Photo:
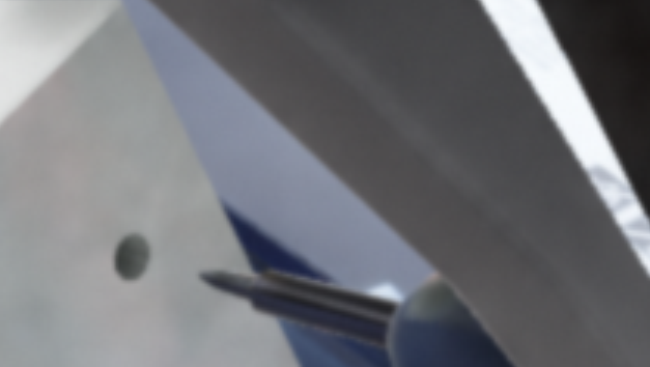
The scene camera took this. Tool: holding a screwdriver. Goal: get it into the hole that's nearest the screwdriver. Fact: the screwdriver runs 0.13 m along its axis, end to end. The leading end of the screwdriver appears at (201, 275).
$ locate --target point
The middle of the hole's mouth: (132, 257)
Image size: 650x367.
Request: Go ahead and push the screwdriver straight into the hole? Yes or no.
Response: Yes. It's lined up and straight, so guide it straight in.
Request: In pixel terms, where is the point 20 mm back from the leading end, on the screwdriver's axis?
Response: (335, 309)
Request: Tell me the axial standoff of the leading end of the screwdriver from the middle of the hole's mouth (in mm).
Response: 12.4
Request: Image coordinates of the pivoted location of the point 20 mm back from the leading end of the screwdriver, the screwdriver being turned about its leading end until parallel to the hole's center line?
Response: (333, 308)
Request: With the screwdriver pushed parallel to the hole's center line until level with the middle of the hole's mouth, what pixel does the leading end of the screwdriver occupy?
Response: (132, 258)
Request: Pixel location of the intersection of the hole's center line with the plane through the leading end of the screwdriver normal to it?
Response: (201, 274)
